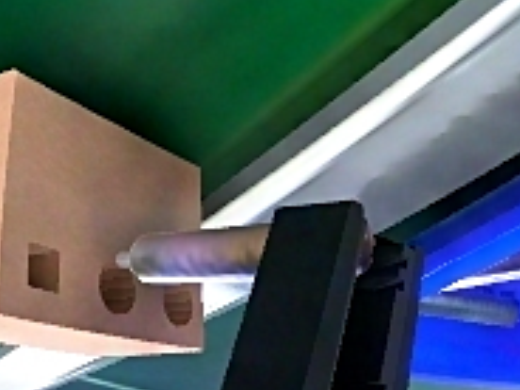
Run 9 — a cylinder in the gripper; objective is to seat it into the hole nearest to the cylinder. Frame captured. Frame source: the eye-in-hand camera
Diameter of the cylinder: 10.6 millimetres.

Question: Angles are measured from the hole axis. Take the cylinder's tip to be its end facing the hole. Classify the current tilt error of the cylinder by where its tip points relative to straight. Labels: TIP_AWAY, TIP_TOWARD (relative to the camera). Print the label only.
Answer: TIP_AWAY
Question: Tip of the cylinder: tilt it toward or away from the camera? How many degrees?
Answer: Toward, 14.8°
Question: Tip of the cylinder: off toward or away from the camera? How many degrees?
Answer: Away, 14.8°
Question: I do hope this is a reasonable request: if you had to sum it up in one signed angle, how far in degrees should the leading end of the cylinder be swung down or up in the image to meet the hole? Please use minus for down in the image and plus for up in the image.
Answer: -3.7°
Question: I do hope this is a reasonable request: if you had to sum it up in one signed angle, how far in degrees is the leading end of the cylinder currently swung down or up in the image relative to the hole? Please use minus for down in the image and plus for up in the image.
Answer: +3.7°
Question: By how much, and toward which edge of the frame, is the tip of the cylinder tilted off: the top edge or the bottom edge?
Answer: 3.7° toward the top edge
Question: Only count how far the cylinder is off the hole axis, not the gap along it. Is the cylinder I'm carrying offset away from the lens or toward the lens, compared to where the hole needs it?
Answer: It's offset away from the lens.
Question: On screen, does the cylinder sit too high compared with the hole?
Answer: Yes
